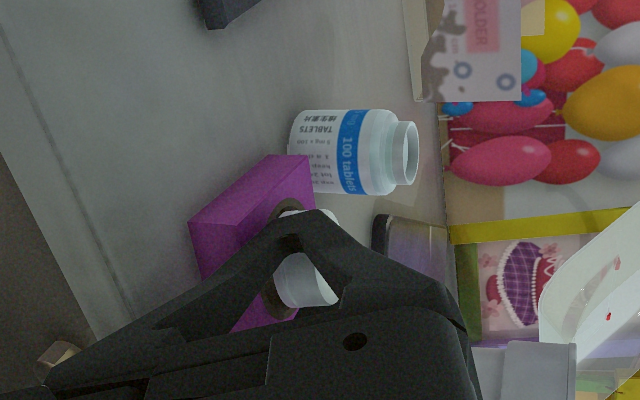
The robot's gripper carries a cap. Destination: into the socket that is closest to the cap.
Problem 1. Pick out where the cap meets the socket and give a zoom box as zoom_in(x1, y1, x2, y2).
zoom_in(180, 150, 380, 350)
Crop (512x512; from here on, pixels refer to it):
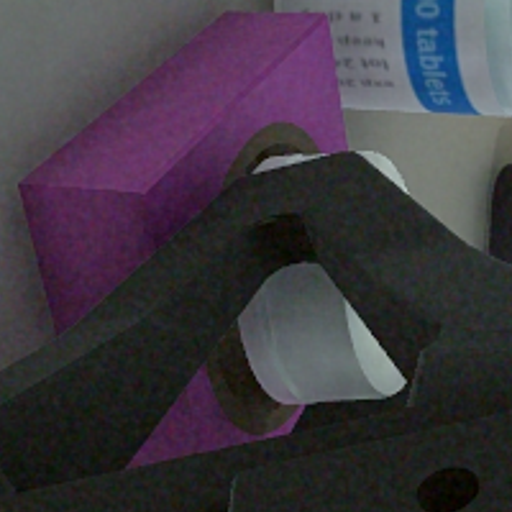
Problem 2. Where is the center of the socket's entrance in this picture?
(276,277)
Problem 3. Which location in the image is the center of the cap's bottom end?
(285,279)
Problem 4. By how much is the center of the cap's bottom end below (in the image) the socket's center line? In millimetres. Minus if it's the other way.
0.1
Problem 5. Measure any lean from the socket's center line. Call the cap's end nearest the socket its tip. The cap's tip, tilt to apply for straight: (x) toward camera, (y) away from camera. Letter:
y
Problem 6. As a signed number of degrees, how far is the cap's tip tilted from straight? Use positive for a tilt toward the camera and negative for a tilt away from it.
+2°
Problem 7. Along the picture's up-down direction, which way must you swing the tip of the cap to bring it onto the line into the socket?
Upward
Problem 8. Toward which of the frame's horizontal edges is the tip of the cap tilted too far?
Toward the bottom edge
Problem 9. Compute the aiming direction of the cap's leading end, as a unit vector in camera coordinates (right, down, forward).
[-0.94, 0.09, 0.34]
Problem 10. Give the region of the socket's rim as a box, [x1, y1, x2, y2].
[211, 143, 331, 412]
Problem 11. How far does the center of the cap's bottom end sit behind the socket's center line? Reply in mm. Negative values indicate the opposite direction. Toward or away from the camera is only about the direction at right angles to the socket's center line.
-2.1
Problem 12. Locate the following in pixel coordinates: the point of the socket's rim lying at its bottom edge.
(263,413)
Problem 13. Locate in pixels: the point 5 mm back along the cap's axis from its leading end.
(327,276)
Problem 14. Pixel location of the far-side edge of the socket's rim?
(330,282)
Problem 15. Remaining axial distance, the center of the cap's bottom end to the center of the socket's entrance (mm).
2.2 mm
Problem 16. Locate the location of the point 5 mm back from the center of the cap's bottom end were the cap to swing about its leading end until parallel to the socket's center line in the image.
(326,282)
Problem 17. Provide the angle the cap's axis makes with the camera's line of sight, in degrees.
67 deg
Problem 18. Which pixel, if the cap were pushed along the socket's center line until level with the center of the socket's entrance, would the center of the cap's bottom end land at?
(268,277)
